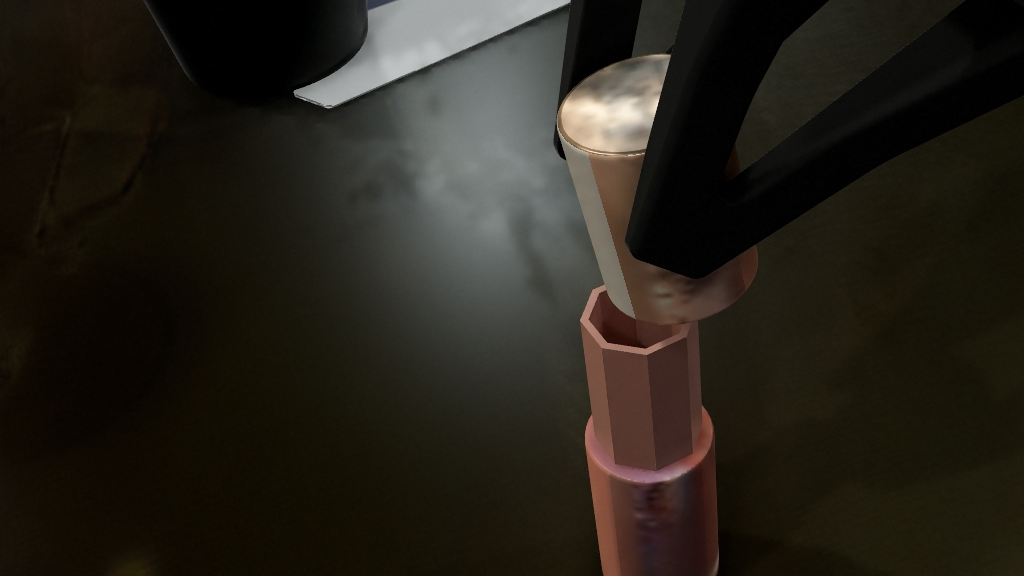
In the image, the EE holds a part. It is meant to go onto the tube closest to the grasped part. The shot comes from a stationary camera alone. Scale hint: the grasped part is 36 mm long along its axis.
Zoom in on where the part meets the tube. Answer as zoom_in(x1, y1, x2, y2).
zoom_in(450, 90, 850, 490)
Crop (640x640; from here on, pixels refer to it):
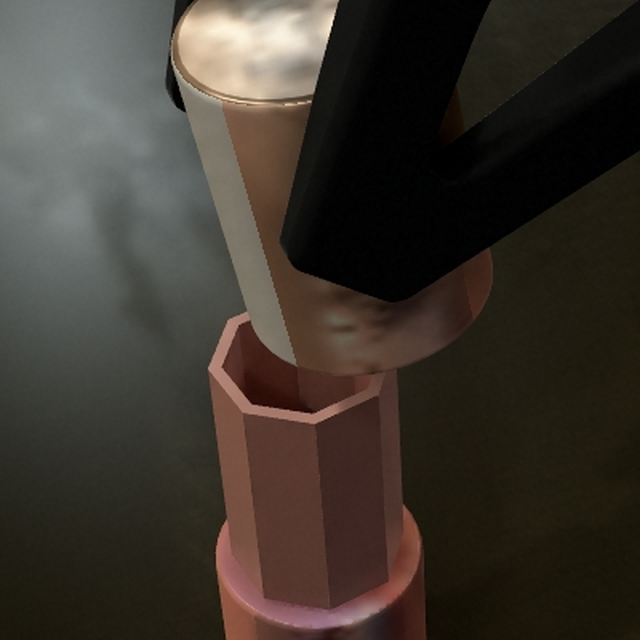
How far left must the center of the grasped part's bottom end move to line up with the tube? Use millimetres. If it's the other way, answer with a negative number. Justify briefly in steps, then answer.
Bottom at (370, 291), tube at (301, 356)
Gap along the axis ≈ 12.9 mm
Pushed straight on, it lands at (375, 376)
Its miss has a component of 72.4 px right
Scale that way ≈ 9.13 px/mm
Offset = 72.4 / 9.13 = 7.9 mm
Answer: +7.9
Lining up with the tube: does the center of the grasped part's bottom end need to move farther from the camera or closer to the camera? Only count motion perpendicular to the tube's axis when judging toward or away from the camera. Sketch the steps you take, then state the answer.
Bottom at (370, 291), tube at (301, 356)
Gap along the axis ≈ 12.9 mm
Pushed straight on, it lands at (375, 376)
Its miss has a component of 25.8 px closer to the camera
Scale that way ≈ 6.43 px/mm
Offset = 25.8 / 6.43 = 4.0 mm
Answer: farther
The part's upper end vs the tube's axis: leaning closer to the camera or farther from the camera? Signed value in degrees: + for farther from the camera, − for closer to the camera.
+1
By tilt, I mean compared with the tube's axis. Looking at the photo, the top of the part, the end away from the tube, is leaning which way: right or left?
left
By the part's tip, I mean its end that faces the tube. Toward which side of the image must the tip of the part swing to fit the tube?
Left
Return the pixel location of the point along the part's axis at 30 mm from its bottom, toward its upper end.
(313, 66)
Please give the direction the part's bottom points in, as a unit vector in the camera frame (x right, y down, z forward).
[0.26, 0.72, 0.65]
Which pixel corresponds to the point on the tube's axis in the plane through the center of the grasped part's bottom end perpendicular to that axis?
(293, 271)
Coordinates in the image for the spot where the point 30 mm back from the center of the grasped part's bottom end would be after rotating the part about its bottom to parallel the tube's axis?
(357, 63)
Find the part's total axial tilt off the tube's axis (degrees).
8°
